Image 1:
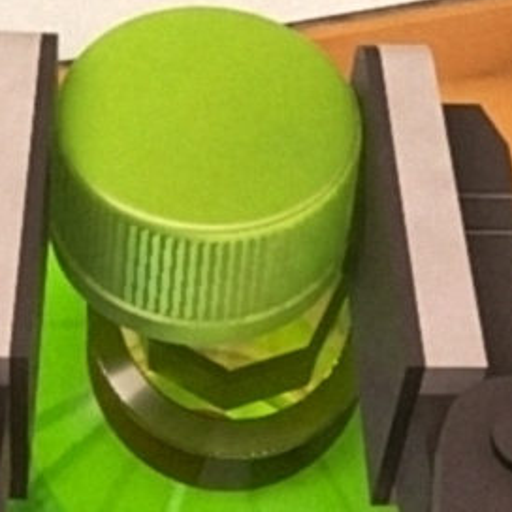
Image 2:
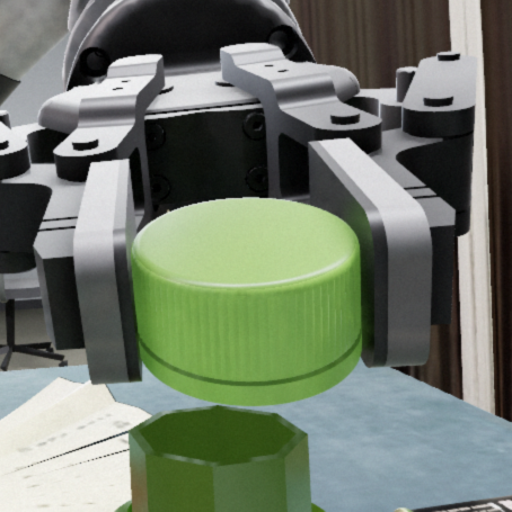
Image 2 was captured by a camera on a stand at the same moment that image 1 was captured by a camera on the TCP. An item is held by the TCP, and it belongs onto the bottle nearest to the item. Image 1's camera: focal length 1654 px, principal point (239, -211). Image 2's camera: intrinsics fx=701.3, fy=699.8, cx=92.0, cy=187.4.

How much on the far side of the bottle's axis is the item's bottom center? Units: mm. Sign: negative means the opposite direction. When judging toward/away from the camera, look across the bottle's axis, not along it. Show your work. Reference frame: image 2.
Image 2: bottom at (245, 338), bottle at (215, 432)
Image 1: bottom at (198, 216), bottle at (240, 265)
Let g be the gap along the axis, d the offset away from image 2's camera, and s the offset to the right in image 2
s ≈ 4.9 mm
In image 2 it looks 12.4 mm out along the axis: 0.95 g + 0.33 d - 0.01 s = 12.4
In image 1 it looks 3.9 mm out along the axis: 0.3 g - 0.95 d - 0.08 s = 3.9
Solving: g = 13.2 mm, d = -0.3 mm
=> -0.3

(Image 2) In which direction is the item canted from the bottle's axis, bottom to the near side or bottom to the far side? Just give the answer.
Far side

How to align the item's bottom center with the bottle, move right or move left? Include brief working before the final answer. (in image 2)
Bottom at (245, 338), bottle at (215, 432)
Gap along the axis ≈ 13.3 mm
Pushed straight on, it lands at (250, 433)
Its miss has a component of 35.5 px right
Scale that way ≈ 7.26 px/mm
Offset = 35.5 / 7.26 = 4.9 mm
=> Left
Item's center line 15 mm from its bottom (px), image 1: (208, 114)
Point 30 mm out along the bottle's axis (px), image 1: (256, 165)
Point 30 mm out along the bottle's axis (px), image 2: (204, 220)
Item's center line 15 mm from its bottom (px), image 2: (241, 240)
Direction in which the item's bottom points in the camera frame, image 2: [0.12, 0.94, 0.33]
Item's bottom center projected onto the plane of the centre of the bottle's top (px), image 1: (195, 257)
